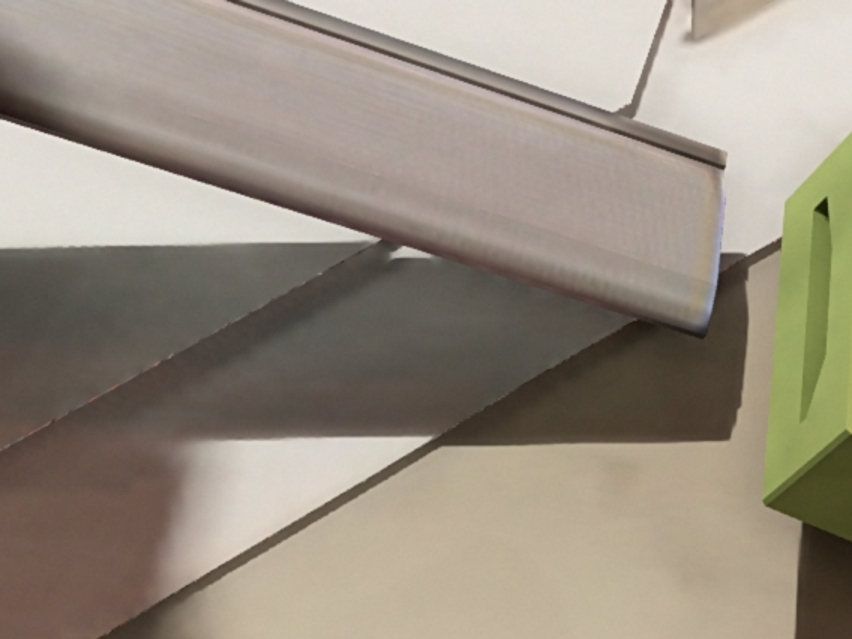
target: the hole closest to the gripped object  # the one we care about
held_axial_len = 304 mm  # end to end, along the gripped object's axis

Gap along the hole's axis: 3.6 mm
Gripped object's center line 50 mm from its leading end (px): [342, 116]

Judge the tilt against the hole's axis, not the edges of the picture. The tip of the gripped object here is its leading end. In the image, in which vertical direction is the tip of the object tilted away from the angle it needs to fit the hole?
Up

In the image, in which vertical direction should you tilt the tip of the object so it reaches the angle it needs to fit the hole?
Down
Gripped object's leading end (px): [718, 240]

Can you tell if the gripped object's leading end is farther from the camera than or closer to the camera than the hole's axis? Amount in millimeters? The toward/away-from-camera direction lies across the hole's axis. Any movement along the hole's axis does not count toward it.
Farther, 30.0 mm

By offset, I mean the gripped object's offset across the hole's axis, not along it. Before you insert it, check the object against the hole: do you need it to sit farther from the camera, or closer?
Closer
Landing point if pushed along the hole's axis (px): [741, 250]

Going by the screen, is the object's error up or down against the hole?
The error is up on the screen.

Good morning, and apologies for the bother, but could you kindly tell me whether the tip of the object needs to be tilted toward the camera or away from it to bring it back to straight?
Away

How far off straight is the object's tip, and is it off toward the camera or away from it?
7°, toward the camera
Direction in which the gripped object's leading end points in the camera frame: [0.93, 0.26, 0.27]
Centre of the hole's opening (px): [818, 301]
